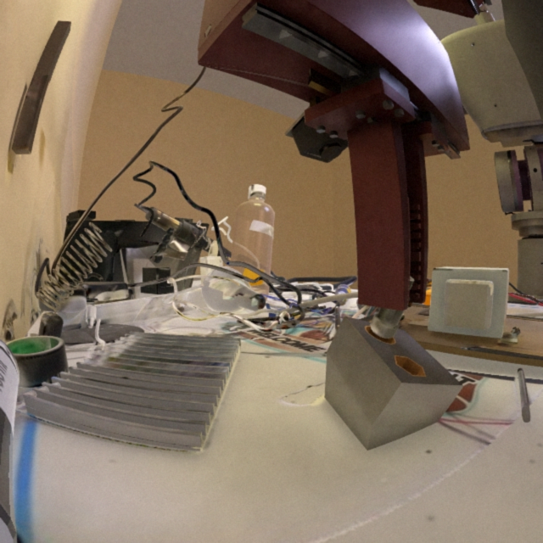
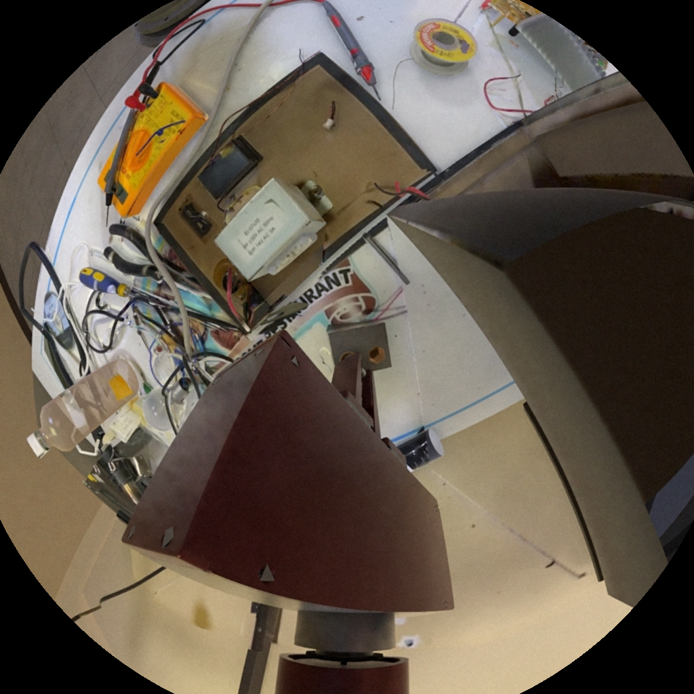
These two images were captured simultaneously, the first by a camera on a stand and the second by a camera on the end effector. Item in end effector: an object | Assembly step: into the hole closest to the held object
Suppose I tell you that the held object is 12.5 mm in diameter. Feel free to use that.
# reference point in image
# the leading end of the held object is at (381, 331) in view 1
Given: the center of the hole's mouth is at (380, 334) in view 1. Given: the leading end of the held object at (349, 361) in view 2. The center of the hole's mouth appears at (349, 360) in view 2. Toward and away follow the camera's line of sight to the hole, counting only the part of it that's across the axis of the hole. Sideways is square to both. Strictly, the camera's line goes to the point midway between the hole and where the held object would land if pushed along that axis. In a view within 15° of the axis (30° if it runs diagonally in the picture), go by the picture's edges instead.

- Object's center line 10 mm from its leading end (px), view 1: (390, 313)
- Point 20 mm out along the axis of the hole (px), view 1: (399, 295)
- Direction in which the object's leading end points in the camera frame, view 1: [-0.23, 0.89, 0.40]
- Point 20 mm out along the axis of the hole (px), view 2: (353, 366)
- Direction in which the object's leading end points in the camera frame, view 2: [-0.31, -0.27, 0.91]
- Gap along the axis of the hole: 1.9 mm
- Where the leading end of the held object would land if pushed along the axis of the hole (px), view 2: (349, 361)
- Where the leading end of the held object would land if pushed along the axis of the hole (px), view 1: (379, 334)
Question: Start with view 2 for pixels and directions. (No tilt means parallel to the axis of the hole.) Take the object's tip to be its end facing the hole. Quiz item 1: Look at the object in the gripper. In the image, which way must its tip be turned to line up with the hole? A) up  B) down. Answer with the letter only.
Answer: B
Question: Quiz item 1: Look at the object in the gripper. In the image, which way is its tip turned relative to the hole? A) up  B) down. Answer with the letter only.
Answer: A
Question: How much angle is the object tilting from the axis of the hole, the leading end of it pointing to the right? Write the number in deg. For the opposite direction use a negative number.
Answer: -9
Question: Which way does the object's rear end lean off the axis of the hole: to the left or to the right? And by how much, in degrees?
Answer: 9 deg right
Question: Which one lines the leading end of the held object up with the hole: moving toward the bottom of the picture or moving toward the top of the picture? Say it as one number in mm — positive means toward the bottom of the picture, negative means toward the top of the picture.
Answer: -0.4
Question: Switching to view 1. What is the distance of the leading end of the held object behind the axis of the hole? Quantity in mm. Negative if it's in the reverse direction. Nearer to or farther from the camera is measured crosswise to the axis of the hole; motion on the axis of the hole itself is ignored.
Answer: -0.5
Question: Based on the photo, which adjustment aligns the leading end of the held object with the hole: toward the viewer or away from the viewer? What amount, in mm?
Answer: 0.5 mm away
